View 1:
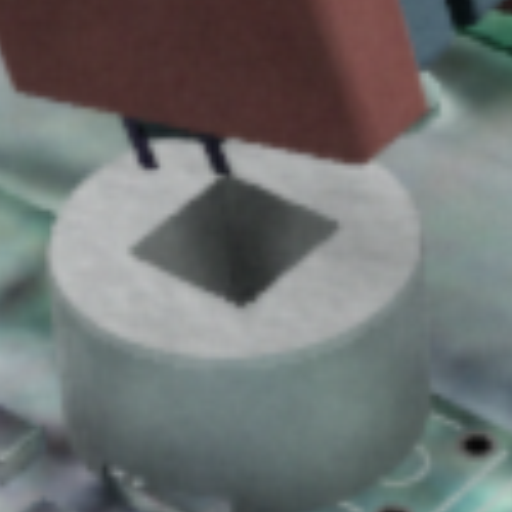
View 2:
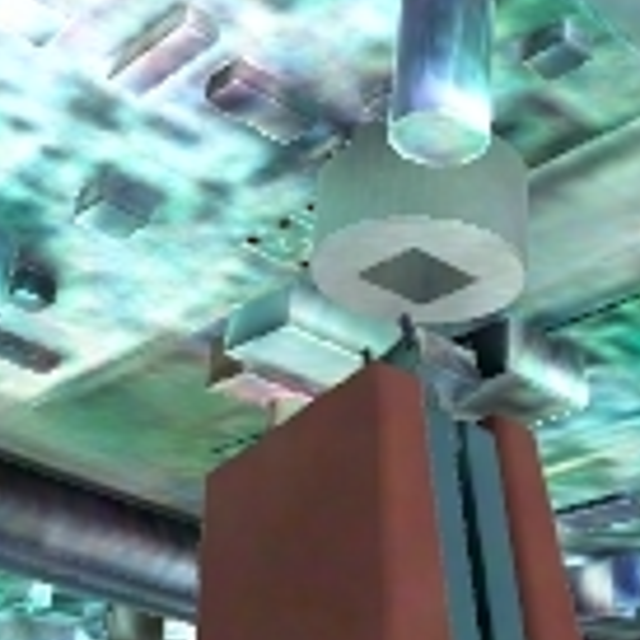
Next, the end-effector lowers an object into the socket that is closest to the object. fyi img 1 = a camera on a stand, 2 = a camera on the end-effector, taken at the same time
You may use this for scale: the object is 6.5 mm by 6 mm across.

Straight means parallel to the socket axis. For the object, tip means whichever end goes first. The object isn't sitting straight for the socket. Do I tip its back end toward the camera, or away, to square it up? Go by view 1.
Toward

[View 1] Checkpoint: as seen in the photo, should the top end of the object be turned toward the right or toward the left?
right

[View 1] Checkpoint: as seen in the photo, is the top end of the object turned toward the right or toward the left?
left

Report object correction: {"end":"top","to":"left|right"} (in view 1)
{"end":"top","to":"right"}
